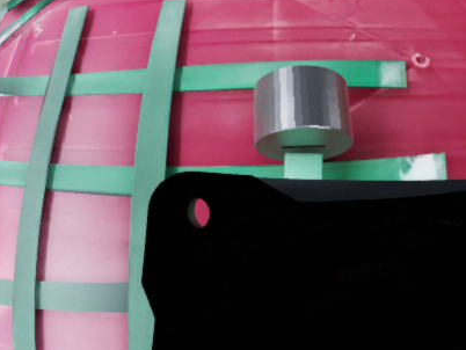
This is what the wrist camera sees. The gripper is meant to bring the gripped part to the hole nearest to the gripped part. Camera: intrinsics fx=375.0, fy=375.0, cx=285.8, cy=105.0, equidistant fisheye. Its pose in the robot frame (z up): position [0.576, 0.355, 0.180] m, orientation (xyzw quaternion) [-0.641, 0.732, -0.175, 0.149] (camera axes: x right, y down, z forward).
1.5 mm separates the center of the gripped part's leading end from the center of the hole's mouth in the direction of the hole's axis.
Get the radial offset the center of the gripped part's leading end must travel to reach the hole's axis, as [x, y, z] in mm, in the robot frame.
[0.0, 0.1, 4.0]

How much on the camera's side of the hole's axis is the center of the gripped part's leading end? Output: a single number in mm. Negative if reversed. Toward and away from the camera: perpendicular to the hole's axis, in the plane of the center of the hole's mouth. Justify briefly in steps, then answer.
Leading end at (303, 153), hole at (303, 146)
Gap along the axis ≈ 1.5 mm
Pushed straight in, it lands at (303, 150)
Its miss has a component of 3.3 px farther from the camera
Scale that way ≈ 0.81 px/mm
Offset = 3.3 / 0.81 = 4.1 mm
Answer: -4.1

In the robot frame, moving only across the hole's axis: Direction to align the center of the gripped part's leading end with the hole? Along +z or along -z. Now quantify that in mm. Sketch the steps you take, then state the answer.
Move right ≈ 0.2 mm, along [-0.10, -0.99, 0.07]
Move farther from the camera ≈ -4.0 mm, along [-0.01, -0.07, -1.00]
z: 0.2 × 0.07 + -4.0 × -1.0 = 4.0 mm
Answer: +z, 4.0 mm

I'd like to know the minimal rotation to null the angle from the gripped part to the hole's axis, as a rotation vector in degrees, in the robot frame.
[0, 1, 4]

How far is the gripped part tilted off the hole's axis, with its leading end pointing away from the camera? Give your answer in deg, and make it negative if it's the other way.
0

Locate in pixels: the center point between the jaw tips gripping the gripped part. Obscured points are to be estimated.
(299, 329)

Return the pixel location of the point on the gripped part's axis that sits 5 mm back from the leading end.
(303, 164)

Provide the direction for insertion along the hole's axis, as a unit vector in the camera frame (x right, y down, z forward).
[-0.03, -0.89, 0.45]

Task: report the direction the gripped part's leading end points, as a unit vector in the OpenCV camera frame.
[0.03, -0.90, 0.44]

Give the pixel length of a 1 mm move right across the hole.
2.4

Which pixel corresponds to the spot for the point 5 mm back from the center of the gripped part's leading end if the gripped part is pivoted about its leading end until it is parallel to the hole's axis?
(304, 164)
